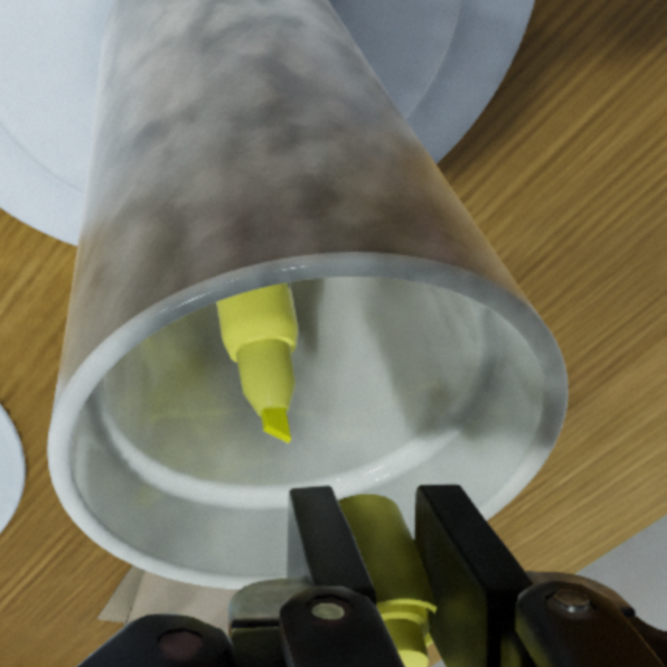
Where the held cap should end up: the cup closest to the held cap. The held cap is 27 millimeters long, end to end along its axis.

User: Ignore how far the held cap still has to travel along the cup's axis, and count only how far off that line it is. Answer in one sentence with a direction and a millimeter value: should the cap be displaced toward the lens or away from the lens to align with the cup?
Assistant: It should be displaced 8 mm toward the lens.

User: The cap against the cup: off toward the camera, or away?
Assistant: away

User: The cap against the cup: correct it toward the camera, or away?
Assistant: toward the camera

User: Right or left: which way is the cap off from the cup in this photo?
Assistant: It's off to the right.
